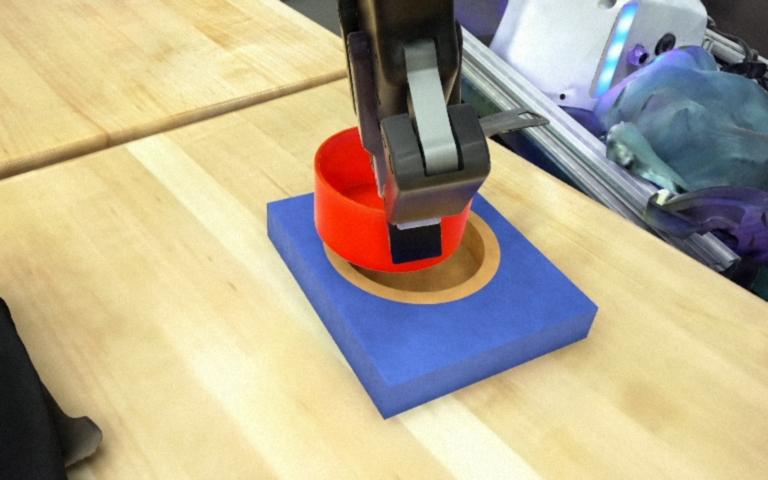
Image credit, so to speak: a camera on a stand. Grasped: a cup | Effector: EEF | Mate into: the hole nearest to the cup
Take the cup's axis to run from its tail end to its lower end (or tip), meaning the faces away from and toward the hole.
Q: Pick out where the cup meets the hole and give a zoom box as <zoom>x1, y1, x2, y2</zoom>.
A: <zoom>240, 50, 560, 370</zoom>
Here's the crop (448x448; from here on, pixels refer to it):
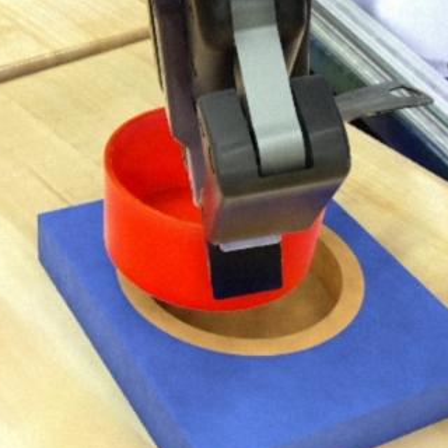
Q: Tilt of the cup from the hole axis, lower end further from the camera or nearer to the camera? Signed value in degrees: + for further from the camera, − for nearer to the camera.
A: 0
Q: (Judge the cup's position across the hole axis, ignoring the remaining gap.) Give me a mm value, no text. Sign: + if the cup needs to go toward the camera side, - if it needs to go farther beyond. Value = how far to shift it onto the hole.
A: -4
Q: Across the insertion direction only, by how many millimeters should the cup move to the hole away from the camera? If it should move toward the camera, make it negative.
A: +4 mm
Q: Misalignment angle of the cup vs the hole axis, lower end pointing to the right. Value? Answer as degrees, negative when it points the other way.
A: 0
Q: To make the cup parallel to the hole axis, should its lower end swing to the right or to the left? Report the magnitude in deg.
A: 0 deg
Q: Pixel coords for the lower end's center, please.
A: (207, 246)
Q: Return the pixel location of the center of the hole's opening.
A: (240, 267)
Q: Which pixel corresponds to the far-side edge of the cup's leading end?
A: (216, 190)
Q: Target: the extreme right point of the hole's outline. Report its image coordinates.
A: (343, 281)
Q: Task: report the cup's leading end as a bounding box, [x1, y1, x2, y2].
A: [106, 188, 307, 314]
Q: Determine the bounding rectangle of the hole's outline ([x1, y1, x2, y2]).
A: [137, 207, 342, 338]
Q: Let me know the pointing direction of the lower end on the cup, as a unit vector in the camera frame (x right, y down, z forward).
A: [-0.10, 0.77, 0.63]
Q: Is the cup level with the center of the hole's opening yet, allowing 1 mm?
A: No
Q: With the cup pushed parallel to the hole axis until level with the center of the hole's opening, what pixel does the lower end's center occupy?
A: (204, 270)
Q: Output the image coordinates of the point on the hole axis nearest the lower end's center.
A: (244, 244)
